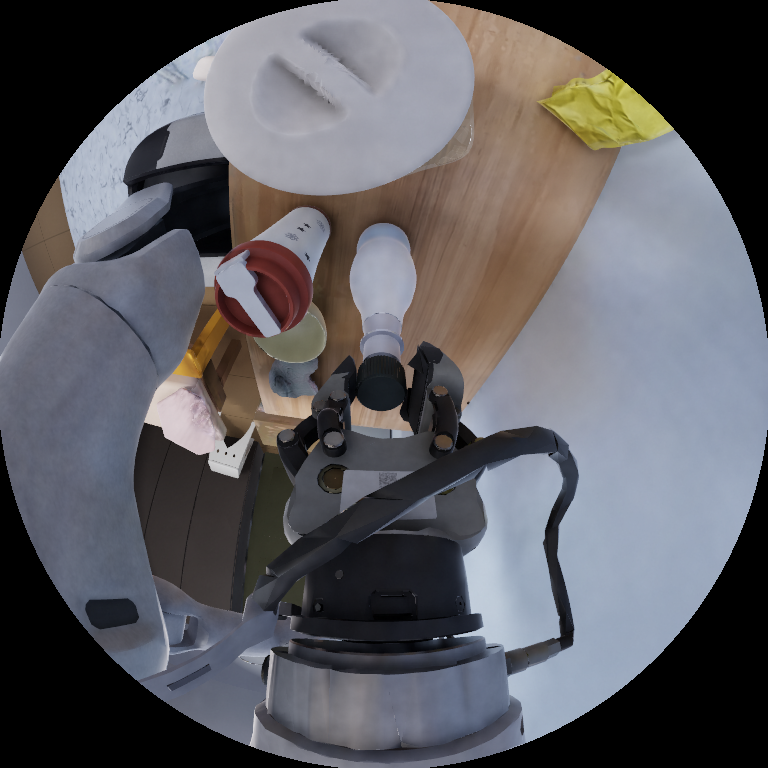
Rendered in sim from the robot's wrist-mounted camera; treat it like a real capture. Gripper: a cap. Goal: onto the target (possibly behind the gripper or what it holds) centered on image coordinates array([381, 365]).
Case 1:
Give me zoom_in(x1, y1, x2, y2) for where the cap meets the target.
zoom_in(320, 340, 420, 440)
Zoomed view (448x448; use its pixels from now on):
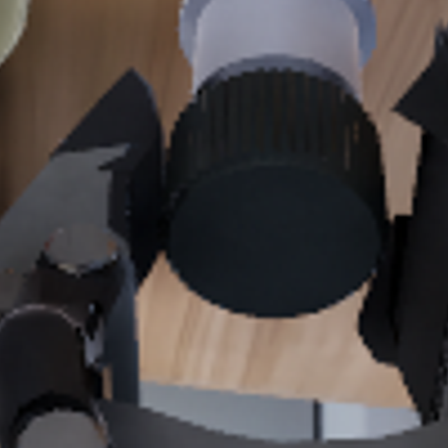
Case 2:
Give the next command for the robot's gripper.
Tilt the cap's tail end 10 deg farther from the camera, pivoting on its leading end. Then slide it straight on.
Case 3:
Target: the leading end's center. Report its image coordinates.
(274, 155)
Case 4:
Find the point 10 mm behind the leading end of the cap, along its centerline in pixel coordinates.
(274, 200)
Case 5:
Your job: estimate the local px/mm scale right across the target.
6.6
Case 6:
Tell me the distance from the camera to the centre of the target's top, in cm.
18.0 cm
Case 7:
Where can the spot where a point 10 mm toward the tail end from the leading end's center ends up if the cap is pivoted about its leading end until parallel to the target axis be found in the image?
(273, 208)
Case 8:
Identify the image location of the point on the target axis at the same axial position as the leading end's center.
(275, 156)
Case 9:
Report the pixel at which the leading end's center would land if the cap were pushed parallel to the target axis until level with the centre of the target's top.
(275, 115)
